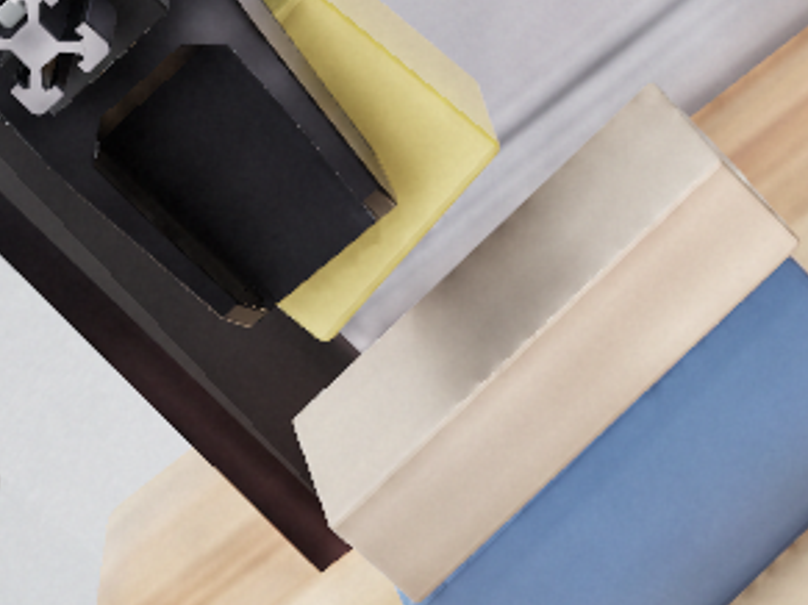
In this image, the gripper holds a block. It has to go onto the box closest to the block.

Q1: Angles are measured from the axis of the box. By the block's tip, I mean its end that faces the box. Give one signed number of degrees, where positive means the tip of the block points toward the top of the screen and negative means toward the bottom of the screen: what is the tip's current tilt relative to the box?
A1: 5
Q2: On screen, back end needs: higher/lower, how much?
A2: Higher, 5°
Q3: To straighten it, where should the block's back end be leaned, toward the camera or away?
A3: It should be leaned toward the camera.
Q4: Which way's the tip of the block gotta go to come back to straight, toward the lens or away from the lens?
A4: Away
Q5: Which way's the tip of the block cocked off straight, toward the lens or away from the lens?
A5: Toward
